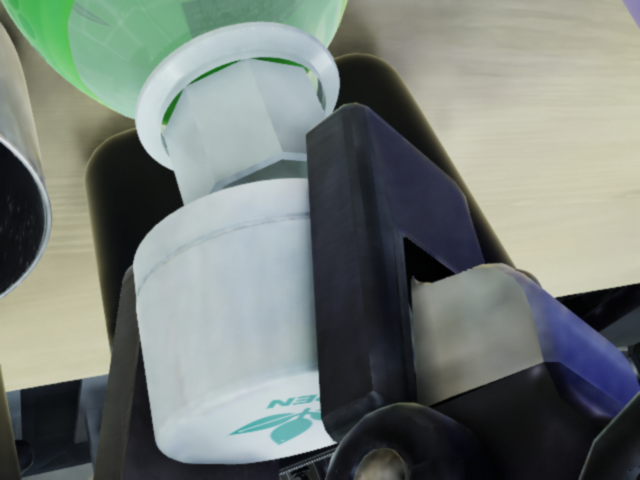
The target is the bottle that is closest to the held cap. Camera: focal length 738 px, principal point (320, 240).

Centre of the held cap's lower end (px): (259, 251)
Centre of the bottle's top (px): (277, 208)
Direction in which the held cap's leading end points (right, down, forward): [-0.23, -0.84, 0.48]
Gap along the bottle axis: 12.3 mm
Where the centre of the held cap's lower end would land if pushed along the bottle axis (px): (232, 171)
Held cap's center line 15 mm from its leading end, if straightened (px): (298, 365)
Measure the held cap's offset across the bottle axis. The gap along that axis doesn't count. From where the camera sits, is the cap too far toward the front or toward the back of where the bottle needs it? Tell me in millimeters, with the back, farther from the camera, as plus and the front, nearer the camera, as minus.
-11.6 mm
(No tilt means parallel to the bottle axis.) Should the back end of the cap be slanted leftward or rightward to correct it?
It should be slanted rightward.
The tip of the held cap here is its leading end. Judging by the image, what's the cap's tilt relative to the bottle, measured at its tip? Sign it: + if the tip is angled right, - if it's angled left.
5°
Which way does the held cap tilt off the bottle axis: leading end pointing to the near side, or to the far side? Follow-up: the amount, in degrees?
Near side, 1 degree
